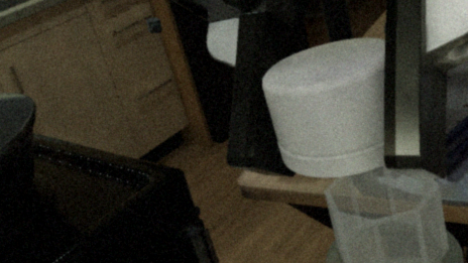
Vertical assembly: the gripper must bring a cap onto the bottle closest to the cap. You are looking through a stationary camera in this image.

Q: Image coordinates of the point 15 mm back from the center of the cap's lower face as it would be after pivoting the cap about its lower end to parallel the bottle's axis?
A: x=336, y=87
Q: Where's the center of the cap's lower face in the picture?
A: x=348, y=144
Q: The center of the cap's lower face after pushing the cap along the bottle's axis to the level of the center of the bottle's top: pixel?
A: x=355, y=181
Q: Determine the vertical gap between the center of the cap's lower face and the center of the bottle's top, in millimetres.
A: 10.3
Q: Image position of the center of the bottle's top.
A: x=379, y=188
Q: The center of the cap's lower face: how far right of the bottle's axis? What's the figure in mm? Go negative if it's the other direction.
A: -5.1
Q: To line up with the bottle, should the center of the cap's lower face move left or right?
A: Right
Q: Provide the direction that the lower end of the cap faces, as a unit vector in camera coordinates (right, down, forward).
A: [0.30, 0.88, 0.36]
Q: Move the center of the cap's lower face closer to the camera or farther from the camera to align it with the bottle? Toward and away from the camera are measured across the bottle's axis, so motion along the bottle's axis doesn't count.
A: Closer
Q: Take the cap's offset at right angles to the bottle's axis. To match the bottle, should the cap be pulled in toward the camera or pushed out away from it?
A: Pulled in
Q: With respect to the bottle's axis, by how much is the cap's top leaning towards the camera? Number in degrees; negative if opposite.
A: -1
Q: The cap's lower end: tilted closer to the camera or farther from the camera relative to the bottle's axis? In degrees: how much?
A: 1 degree closer
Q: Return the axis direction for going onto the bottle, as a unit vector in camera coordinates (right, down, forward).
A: [0.25, 0.89, 0.39]
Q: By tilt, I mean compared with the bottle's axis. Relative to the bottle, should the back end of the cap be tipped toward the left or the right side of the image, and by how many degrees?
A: Toward the right side, 3 degrees
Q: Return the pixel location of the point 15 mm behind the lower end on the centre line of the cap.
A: x=332, y=88
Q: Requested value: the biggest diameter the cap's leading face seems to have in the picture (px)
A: 136
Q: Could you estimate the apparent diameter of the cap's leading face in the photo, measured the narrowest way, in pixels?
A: 64
